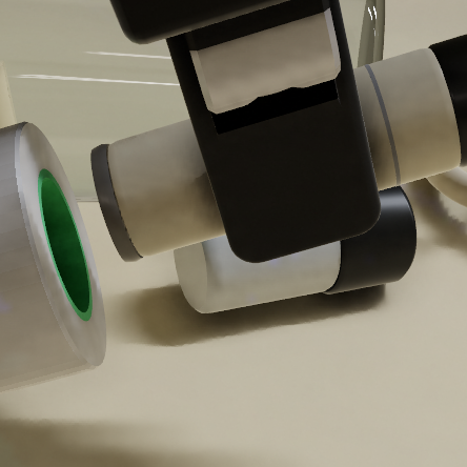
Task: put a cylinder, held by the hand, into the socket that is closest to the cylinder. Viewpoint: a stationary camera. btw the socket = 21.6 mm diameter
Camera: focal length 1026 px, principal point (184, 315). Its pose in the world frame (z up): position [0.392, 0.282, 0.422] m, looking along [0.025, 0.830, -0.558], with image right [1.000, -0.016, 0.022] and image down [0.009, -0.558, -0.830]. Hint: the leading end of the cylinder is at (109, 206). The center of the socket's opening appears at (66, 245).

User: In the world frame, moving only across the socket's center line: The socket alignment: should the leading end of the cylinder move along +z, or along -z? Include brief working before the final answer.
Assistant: Move down in the image ≈ 4.0 mm, along [0.28, -0.45, -0.85]
Move farther from the camera ≈ 2.1 mm, along [0.11, 0.89, -0.44]
z: 4.0 × -0.85 + 2.1 × -0.44 = -4.3 mm
So: -z

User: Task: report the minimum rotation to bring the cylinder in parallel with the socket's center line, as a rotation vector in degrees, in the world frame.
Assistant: [0, 1, 0]

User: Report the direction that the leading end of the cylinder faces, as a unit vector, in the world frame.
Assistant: [-0.95, -0.02, -0.31]

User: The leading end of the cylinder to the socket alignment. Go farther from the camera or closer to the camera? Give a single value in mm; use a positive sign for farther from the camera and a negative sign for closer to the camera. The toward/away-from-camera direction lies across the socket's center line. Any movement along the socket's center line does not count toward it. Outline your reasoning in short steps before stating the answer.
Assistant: Leading end at (109, 206), socket at (66, 245)
Gap along the axis ≈ 8.5 mm
Pushed straight in, it lands at (56, 221)
Its miss has a component of 2.9 px closer to the camera
Scale that way ≈ 1.37 px/mm
Offset = 2.9 / 1.37 = 2.1 mm
So: 2.1

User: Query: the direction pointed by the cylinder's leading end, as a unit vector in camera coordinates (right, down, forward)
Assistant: [-0.96, 0.26, 0.13]

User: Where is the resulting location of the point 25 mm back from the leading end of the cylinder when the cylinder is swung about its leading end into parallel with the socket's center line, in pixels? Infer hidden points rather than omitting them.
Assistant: (269, 160)

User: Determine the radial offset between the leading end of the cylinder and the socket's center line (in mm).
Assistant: 4.5
